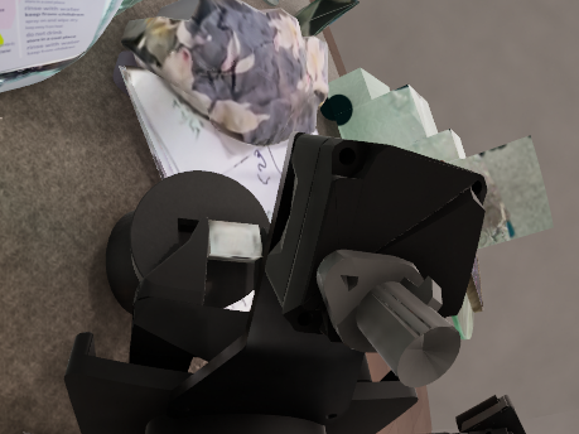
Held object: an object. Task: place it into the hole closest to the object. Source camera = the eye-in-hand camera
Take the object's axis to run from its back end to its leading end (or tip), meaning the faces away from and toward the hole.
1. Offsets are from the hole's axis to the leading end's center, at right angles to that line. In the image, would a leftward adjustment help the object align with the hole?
Yes

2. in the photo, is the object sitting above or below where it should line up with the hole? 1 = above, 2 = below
2
